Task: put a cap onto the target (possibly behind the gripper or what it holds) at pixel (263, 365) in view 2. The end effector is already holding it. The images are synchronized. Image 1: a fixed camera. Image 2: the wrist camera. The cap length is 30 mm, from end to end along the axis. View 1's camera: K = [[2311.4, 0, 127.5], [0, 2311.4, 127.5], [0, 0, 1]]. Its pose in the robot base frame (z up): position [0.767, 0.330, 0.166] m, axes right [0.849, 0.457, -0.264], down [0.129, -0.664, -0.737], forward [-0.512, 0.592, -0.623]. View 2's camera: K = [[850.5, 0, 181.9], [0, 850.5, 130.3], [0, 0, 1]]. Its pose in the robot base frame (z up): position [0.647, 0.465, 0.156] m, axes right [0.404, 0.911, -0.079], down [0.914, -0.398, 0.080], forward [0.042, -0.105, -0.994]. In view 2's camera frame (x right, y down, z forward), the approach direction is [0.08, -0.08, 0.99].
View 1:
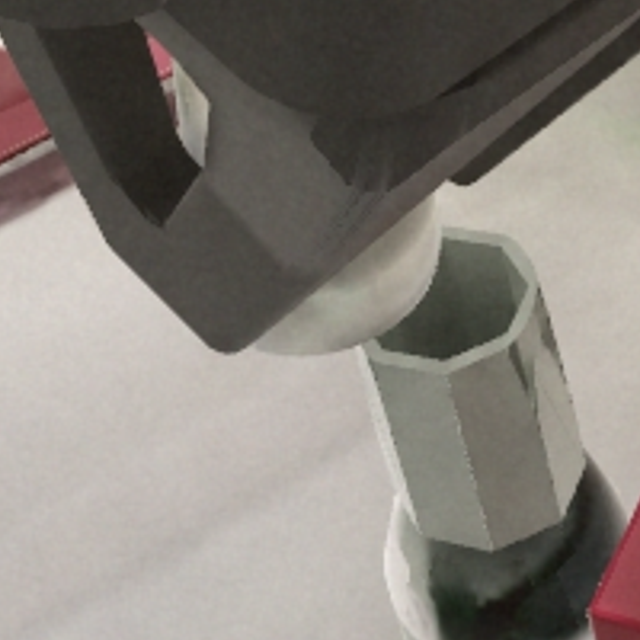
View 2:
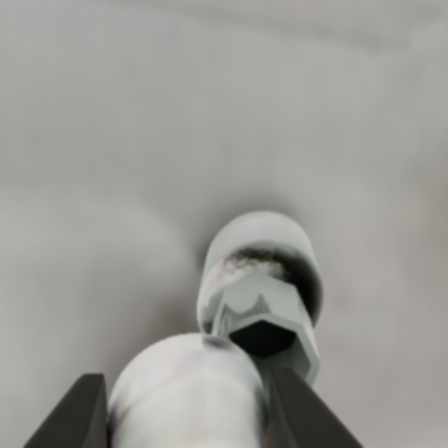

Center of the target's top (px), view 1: (441, 297)
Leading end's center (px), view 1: (313, 258)
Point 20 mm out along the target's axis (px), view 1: (396, 123)
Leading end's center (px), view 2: (185, 402)
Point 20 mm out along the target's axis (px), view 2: (265, 419)
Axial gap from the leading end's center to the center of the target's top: 14 mm
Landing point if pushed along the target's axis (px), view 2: (192, 366)
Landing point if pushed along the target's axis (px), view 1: (350, 377)
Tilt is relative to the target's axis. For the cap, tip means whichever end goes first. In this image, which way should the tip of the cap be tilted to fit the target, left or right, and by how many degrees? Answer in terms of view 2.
Right, 6 degrees
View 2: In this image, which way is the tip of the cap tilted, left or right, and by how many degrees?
Left, 6 degrees
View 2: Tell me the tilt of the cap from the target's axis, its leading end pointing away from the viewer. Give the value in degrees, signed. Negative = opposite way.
-4
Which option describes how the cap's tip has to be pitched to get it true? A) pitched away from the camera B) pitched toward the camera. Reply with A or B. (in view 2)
A
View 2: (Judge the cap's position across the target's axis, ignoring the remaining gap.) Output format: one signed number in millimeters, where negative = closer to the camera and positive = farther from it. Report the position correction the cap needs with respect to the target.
-1
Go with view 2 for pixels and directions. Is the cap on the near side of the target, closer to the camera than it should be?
No
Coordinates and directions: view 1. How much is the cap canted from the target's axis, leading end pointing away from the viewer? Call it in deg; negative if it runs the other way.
1
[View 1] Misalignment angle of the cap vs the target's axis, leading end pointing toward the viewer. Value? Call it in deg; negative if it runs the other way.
-1
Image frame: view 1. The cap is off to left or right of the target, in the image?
Left
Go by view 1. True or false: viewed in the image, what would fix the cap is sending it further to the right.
True
